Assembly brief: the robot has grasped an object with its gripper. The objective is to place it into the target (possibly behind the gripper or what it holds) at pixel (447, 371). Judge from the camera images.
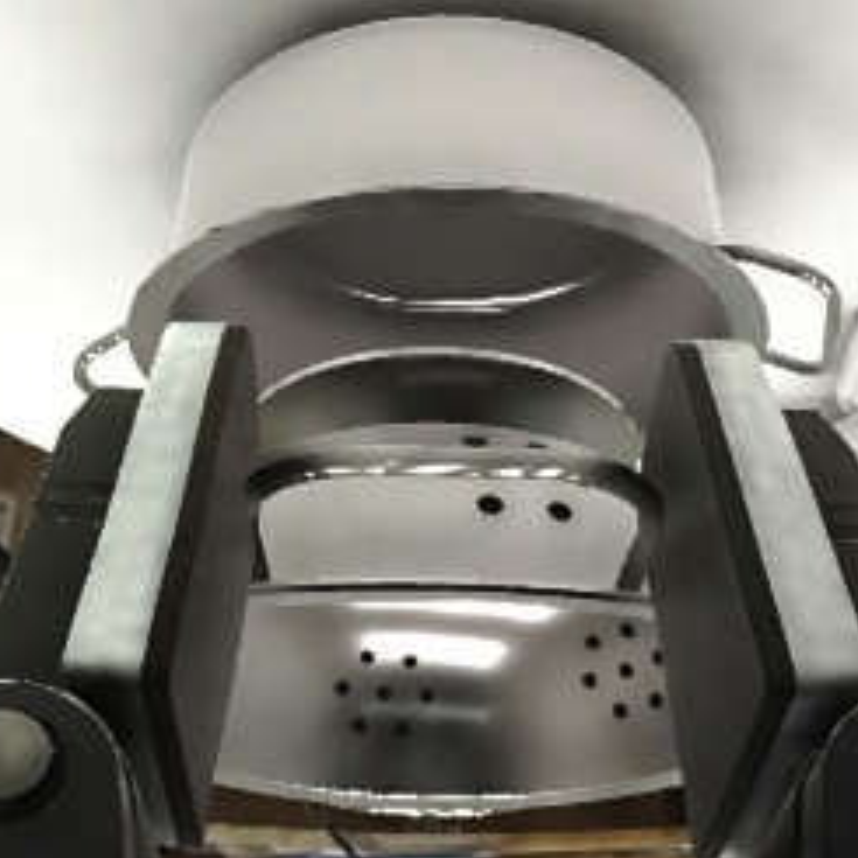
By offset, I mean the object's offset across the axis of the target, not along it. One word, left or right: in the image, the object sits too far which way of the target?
left

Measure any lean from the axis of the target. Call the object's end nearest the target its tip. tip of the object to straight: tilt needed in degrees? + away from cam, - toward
-7.2°

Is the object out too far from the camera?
No
